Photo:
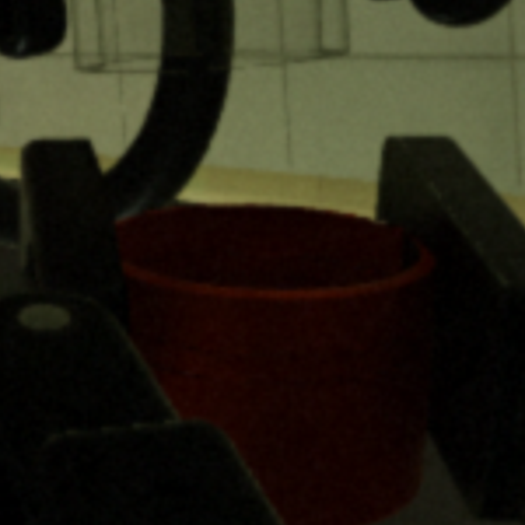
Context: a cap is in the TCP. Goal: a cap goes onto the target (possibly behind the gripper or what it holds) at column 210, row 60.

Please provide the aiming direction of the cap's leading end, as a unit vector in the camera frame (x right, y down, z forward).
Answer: [-0.02, -0.98, -0.19]
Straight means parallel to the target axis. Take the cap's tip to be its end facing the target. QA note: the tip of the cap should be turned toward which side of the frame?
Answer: Left
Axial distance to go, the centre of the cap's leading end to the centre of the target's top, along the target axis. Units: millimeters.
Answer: 17.3 mm
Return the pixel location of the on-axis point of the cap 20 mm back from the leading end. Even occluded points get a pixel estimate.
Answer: (255, 443)
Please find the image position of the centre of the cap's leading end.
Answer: (260, 243)
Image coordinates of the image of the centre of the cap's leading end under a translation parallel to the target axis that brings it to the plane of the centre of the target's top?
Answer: (249, 61)
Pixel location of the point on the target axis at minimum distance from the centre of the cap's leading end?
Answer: (221, 237)
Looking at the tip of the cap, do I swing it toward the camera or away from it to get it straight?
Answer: Away
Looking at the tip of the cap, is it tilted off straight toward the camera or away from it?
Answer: Toward
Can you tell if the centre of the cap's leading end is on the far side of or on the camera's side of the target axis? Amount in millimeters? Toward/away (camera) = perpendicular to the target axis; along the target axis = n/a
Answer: Can't tell exactly from this view: somewhere between 21.0 mm to the camera's side and 1.0 mm to the camera's side. A closer look or another angle would help.
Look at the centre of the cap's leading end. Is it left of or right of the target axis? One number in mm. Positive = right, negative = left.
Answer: +3.6
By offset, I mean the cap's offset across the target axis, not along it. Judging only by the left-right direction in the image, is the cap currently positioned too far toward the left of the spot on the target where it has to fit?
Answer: No
